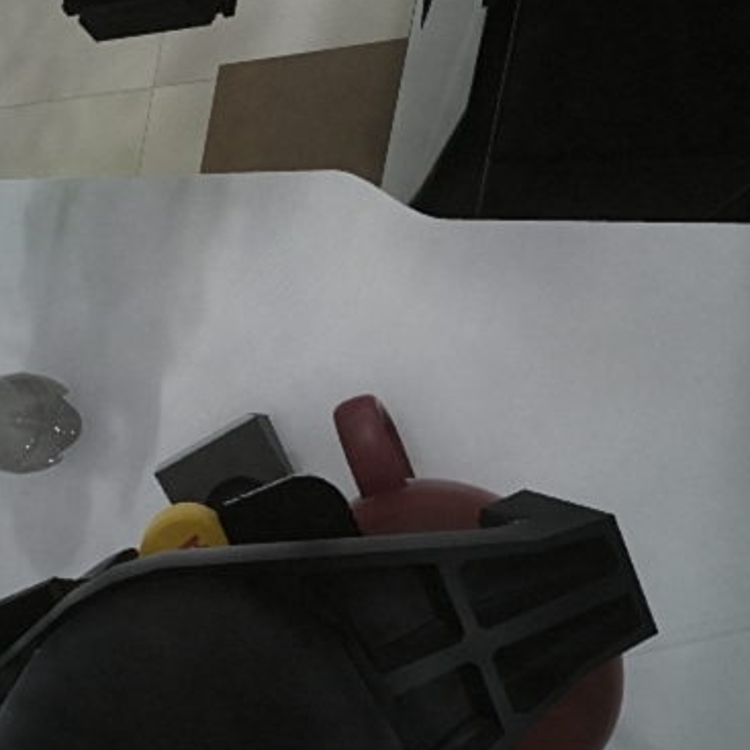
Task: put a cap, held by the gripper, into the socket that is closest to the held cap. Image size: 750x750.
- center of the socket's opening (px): [241, 514]
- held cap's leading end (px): [187, 547]
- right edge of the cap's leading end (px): [231, 540]
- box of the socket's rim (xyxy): [203, 476, 279, 552]
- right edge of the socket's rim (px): [279, 508]
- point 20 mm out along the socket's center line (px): [246, 528]
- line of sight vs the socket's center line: 15.7°
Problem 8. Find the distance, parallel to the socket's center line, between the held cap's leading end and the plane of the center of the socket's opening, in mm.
Unclear at this size: about 21 to 42 mm. A closer look would settle it.
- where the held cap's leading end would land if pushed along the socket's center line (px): [189, 519]
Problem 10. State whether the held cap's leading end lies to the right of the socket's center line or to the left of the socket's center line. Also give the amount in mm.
22.0 mm left
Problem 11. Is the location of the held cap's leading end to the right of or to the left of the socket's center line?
left
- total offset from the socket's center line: 22.0 mm
